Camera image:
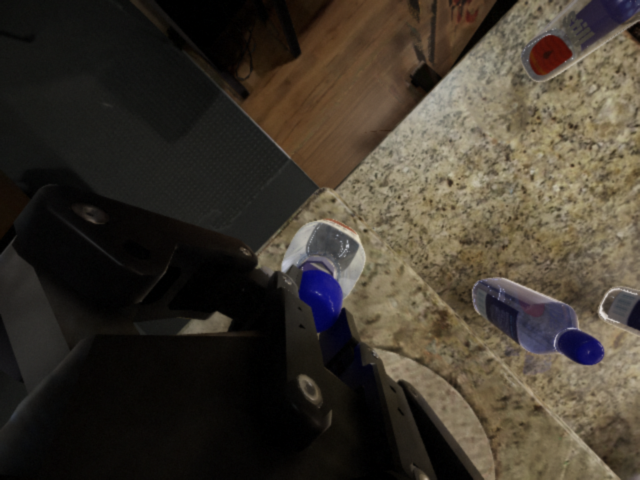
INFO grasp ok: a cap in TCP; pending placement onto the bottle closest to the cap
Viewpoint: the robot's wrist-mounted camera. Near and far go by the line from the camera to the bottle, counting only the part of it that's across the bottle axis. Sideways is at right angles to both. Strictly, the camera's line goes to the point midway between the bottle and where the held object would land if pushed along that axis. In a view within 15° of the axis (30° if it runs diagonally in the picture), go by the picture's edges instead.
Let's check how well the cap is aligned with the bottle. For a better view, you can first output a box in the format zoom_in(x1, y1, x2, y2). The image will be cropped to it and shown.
zoom_in(260, 240, 370, 350)
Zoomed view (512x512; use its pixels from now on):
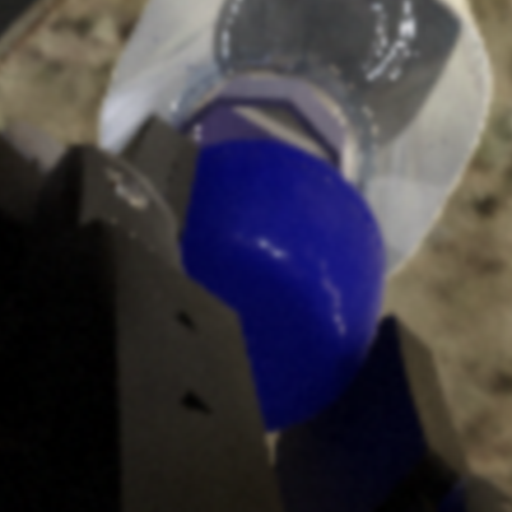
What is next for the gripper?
Tilt the cap's rear end 16 degrees nearer to the camera, pivoting on its leading end. Move the cap 5 mm to the left and 2 mm nearer to the camera. Then push it straight on.
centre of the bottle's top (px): (249, 185)
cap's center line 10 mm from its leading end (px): (246, 288)
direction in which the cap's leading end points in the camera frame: [0.21, -0.35, 0.91]
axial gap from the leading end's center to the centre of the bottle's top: 13 mm
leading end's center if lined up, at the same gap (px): (235, 212)
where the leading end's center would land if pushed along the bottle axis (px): (277, 213)
